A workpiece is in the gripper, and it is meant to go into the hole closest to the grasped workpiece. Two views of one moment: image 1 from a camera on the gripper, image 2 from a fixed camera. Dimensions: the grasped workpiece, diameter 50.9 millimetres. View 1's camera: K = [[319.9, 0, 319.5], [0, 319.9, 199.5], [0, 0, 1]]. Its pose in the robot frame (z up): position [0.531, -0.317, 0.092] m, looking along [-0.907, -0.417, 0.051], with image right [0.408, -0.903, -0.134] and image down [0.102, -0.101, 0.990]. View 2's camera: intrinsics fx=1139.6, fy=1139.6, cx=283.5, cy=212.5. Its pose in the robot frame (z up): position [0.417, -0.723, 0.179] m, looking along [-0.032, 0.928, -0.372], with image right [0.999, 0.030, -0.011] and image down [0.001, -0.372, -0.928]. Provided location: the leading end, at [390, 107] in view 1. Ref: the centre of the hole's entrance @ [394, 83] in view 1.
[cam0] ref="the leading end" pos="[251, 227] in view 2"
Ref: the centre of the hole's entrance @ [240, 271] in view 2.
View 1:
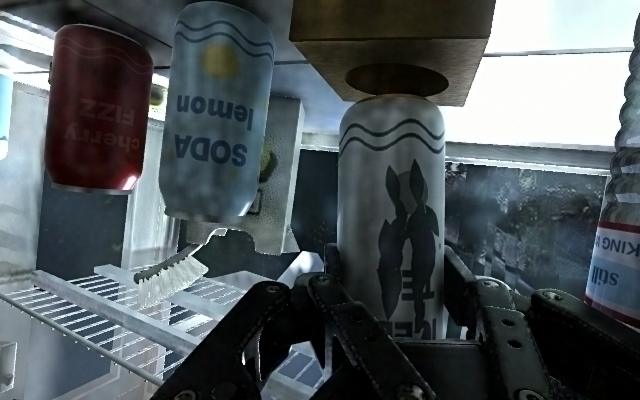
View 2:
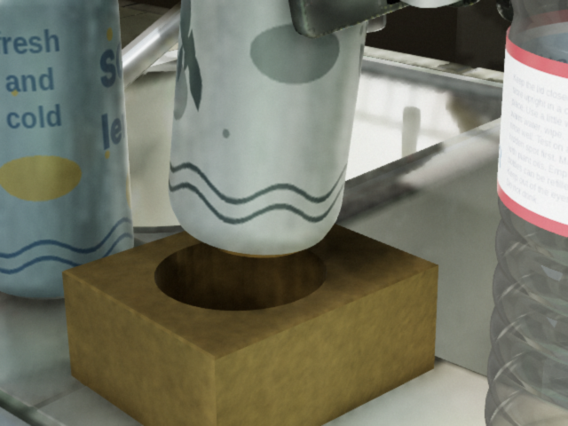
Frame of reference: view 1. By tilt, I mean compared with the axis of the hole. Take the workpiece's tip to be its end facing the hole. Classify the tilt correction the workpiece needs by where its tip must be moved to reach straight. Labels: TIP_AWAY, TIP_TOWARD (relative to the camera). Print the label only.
TIP_TOWARD
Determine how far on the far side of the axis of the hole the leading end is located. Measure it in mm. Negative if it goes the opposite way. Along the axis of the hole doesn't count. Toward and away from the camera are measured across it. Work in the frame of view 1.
-4
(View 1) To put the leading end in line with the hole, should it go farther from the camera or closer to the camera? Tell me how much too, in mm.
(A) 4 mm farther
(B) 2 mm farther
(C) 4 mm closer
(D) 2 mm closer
A
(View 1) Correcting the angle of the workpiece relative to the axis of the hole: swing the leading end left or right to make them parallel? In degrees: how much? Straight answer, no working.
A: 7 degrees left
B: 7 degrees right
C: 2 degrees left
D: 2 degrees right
B
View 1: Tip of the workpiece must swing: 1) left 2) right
2
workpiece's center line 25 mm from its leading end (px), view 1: [389, 157]
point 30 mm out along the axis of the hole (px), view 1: [386, 142]
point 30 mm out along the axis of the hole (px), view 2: [238, 177]
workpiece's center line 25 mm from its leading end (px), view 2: [259, 150]
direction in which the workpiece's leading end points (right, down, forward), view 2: [-0.11, 0.89, 0.44]
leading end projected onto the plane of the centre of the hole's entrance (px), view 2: [252, 268]
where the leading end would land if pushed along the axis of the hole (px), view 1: [394, 80]
